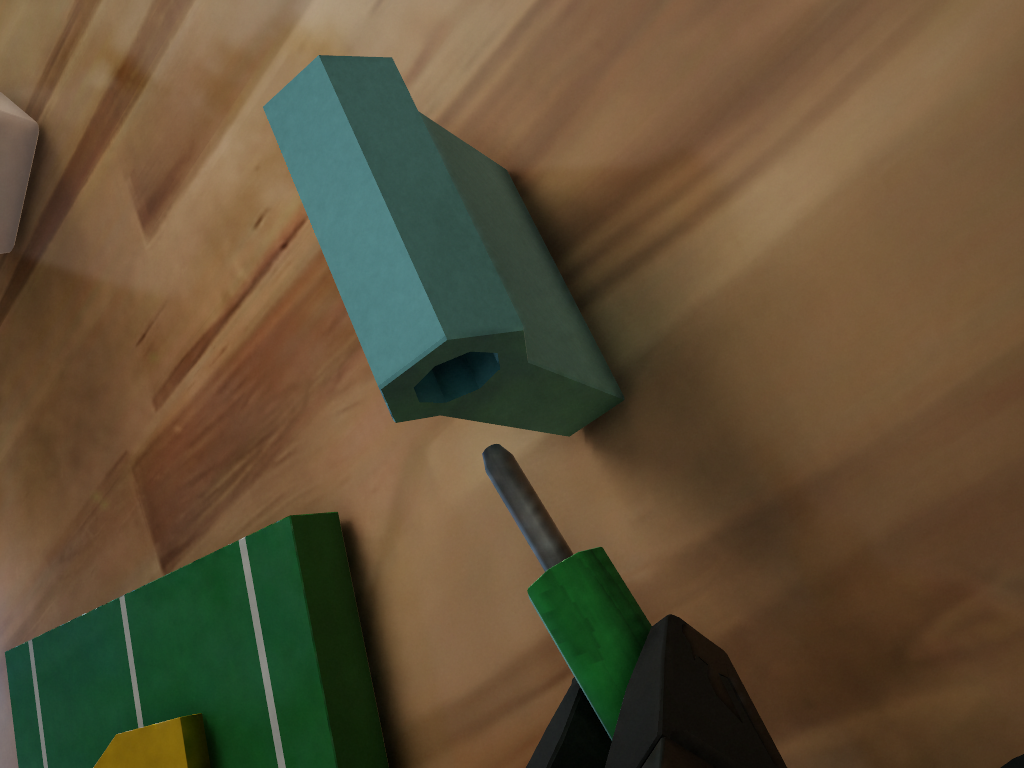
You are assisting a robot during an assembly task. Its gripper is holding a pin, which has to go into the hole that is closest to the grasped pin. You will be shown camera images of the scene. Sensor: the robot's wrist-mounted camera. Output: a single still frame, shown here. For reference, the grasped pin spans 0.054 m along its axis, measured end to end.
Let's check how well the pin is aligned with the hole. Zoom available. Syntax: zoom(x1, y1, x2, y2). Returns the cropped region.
zoom(310, 228, 850, 768)
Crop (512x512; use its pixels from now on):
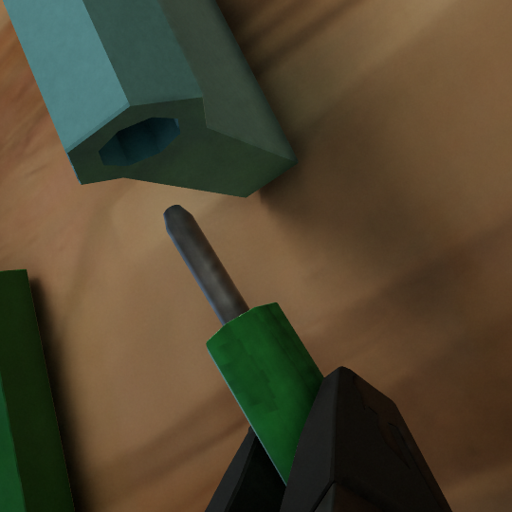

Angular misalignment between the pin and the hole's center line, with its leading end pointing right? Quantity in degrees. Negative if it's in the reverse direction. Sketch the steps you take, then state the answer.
Leading end at [170, 209]
30 mm back along its center line: [263, 361]
If it were straight, that would be at [244, 372]
The difference has a component of 21.5 px right
At about 6.38 px/mm, that's 21.5 / 6.38 = 3.4 mm
Its tail end leans asin(3.4 / 30) = 7° that way, so its leading end points left
Final answer: -7

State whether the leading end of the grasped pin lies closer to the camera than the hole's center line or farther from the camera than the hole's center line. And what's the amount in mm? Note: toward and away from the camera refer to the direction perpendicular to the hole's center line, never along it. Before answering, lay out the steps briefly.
Leading end at [170, 209], hole at [140, 142]
Gap along the axis ≈ 9.0 mm
Pushed straight in, it lands at [150, 164]
Its miss has a component of 24.4 px farther from the camera
Scale that way ≈ 2.47 px/mm
Offset = 24.4 / 2.47 = 9.9 mm
Final answer: 9.9 mm farther

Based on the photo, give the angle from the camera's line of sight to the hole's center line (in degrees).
65

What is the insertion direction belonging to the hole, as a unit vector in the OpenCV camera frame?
[-0.39, -0.83, 0.40]

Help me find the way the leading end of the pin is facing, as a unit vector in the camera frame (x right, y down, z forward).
[-0.49, -0.78, 0.40]

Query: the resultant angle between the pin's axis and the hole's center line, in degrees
6
